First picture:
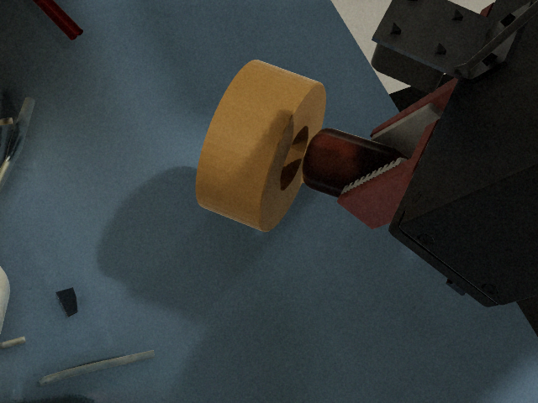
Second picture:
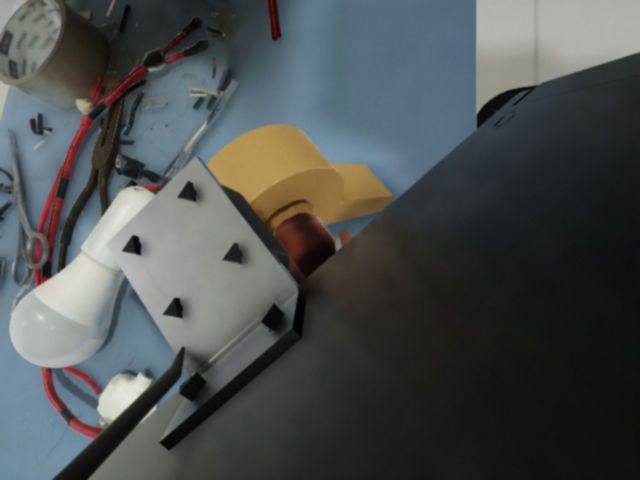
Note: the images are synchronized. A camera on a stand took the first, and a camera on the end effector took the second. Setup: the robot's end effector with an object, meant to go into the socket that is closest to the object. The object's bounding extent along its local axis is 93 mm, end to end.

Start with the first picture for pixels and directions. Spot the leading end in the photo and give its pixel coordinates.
[310, 154]
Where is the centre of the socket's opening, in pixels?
[294, 158]
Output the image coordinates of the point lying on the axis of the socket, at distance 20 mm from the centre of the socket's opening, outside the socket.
[339, 175]
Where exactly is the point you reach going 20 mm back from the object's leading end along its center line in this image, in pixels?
[355, 169]
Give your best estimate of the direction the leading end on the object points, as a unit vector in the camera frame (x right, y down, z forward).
[-0.90, -0.31, 0.30]
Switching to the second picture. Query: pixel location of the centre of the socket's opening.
[287, 221]
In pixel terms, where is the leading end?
[291, 228]
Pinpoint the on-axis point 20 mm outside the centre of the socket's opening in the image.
[311, 254]
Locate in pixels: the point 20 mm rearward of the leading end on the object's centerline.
[314, 261]
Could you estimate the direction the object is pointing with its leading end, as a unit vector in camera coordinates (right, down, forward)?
[-0.53, -0.71, 0.46]
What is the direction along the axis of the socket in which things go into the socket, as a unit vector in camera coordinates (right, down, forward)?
[-0.56, -0.73, 0.39]
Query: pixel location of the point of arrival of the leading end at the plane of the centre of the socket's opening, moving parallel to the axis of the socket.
[283, 217]
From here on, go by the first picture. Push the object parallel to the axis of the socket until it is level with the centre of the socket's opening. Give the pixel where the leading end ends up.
[295, 149]
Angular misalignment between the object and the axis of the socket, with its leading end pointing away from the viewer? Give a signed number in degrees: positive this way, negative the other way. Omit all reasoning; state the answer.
4
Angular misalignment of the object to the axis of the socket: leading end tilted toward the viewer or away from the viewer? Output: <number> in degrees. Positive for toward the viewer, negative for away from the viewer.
-4
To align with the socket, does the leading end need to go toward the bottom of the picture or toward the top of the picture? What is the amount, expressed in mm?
down, 4 mm
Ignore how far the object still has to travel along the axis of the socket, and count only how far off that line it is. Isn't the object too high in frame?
Yes
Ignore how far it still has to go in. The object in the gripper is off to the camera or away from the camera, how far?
To the camera, 4 mm.
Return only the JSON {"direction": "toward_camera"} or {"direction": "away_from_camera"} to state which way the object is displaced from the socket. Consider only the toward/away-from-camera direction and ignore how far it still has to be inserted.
{"direction": "toward_camera"}
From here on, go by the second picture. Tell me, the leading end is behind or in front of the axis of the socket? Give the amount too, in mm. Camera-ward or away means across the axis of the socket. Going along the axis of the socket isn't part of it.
in front, 5 mm
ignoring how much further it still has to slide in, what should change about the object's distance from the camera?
make it farther
